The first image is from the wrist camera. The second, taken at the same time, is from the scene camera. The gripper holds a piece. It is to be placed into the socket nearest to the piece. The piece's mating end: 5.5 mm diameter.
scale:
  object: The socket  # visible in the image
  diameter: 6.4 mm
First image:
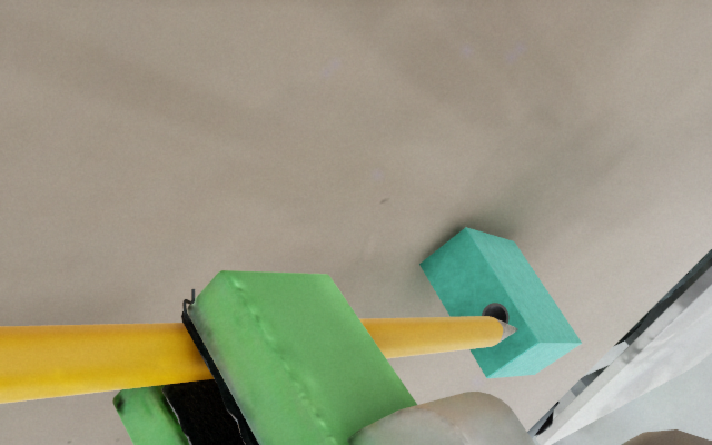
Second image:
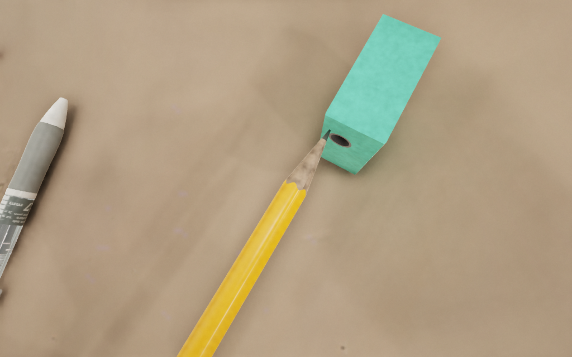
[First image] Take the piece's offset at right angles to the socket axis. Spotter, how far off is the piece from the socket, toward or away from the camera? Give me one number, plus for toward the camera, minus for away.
+6.6 mm
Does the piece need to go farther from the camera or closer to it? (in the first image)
Farther from the camera, by 6.6 mm.
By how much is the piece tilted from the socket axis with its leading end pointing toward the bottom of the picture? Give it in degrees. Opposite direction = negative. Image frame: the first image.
-2.2
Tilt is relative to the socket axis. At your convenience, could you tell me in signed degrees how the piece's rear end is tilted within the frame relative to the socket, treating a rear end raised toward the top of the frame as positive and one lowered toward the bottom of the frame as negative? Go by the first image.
-2.2°
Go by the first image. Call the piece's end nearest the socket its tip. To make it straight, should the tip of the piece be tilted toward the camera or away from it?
The tip should be tilted 2.6° toward the camera.
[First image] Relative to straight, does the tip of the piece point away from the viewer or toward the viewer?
away
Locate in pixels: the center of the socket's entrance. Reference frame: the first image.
[495, 317]
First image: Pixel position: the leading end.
[517, 329]
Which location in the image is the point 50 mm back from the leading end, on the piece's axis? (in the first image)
[434, 335]
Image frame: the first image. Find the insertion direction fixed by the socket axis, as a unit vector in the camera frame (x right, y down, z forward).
[0.56, 0.13, 0.82]
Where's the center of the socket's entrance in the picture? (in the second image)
[339, 140]
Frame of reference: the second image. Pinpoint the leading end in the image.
[330, 129]
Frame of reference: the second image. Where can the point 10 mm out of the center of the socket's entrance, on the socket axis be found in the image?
[324, 167]
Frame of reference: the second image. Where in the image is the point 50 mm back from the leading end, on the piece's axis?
[234, 288]
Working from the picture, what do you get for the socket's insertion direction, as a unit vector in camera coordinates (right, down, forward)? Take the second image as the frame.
[0.50, -0.86, 0.14]
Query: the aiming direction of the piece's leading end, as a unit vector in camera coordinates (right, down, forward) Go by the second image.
[0.51, -0.84, 0.20]
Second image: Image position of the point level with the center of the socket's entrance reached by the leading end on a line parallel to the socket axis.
[331, 127]
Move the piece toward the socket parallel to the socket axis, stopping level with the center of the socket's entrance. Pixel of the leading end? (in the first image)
[518, 329]
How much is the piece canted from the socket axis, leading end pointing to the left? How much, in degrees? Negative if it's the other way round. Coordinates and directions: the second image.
-1.0
